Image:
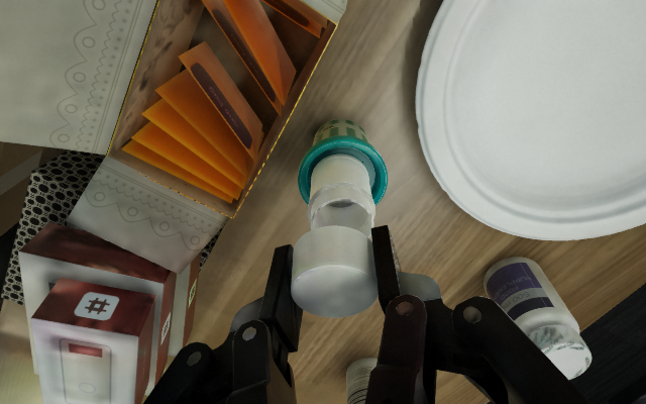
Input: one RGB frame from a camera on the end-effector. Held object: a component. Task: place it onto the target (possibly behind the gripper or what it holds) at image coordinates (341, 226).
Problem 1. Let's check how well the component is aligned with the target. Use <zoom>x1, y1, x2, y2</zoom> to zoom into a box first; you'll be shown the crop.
<zoom>220, 90, 450, 320</zoom>
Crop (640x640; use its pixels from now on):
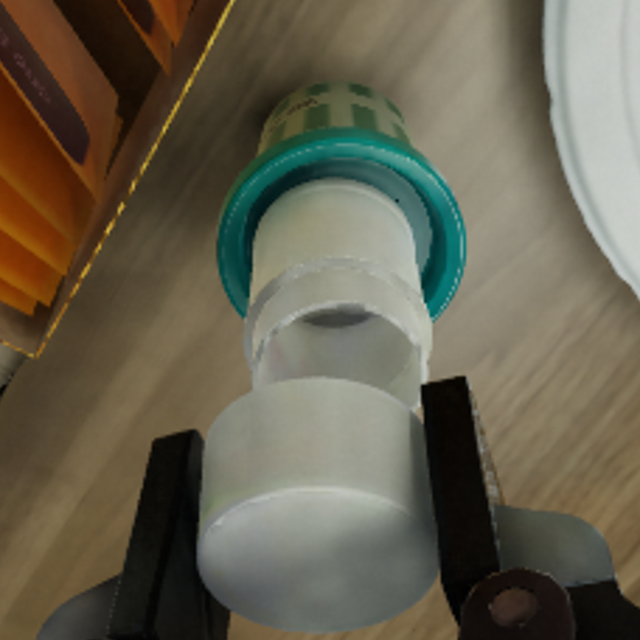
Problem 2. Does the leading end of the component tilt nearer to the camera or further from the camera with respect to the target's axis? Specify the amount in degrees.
Nearer, 12.0°
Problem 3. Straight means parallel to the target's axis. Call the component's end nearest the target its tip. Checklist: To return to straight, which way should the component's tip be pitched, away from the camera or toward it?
The tip should be pitched 12.0° away from the camera.
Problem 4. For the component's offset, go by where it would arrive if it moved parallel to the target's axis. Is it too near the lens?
Yes
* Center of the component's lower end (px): (317, 455)
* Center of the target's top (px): (339, 379)
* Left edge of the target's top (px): (249, 380)
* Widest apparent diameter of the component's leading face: 227 px
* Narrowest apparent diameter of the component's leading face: 149 px
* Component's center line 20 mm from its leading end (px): (318, 572)
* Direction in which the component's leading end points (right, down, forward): [0.01, -0.67, 0.74]
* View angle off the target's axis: 33.7°
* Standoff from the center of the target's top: 28 mm
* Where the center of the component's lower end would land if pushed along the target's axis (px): (317, 352)
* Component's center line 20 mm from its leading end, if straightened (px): (316, 550)
